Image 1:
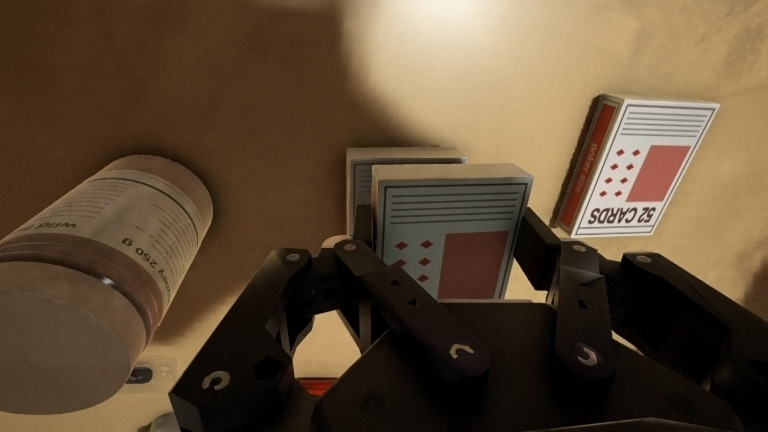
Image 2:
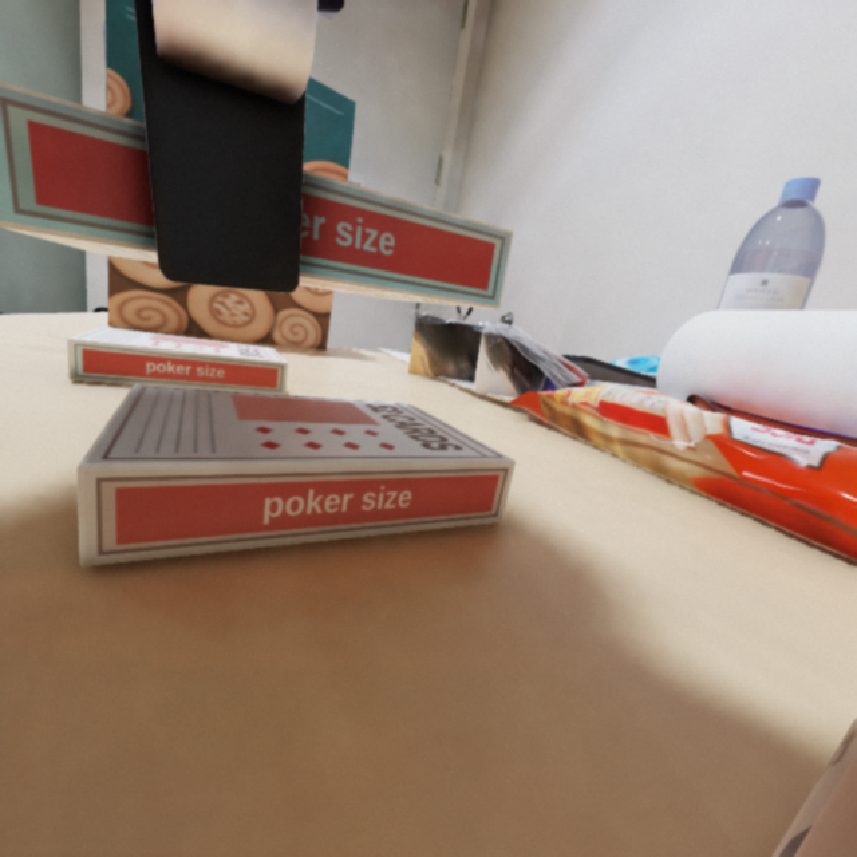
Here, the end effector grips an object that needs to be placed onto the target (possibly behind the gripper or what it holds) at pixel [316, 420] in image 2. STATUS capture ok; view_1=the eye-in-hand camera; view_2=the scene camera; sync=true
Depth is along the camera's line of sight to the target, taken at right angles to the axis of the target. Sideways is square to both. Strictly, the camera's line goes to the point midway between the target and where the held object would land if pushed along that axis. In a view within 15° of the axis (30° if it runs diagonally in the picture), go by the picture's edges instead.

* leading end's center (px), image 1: (434, 250)
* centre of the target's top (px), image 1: (403, 230)
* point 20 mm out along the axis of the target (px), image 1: (411, 249)
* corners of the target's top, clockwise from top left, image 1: (348, 158), (468, 156), (446, 285), (348, 292)
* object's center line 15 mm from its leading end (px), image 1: (443, 267)
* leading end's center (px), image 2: (287, 280)
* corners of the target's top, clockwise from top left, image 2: (131, 383), (411, 402), (519, 461), (71, 466)
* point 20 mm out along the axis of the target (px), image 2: (324, 347)
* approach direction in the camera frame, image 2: [-0.17, 0.96, 0.23]
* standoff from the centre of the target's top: 0.0353 m
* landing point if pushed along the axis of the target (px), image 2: (276, 412)
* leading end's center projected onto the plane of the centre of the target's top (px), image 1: (417, 215)
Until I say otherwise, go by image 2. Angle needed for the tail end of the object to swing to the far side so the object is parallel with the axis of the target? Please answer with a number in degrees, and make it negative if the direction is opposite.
+1
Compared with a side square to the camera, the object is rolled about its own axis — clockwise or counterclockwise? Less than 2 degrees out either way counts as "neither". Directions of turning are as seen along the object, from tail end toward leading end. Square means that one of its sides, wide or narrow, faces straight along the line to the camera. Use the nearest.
counterclockwise
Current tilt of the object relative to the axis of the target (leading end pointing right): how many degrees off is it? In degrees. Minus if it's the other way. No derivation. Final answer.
+2
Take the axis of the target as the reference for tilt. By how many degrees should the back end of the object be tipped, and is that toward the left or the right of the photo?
2°, toward the right.
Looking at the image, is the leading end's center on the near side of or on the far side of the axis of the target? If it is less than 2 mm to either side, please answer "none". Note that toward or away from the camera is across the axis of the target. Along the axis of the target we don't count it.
far side
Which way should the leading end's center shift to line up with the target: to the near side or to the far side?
near side
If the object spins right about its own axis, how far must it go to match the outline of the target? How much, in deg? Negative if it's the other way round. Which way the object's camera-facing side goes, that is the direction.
0
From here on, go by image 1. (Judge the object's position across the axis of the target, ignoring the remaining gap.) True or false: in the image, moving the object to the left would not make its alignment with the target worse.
True
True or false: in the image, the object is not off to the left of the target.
True
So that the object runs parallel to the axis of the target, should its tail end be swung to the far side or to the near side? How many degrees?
far side, 3 degrees
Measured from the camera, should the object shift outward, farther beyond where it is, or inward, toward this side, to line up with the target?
Outward
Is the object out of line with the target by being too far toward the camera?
Yes
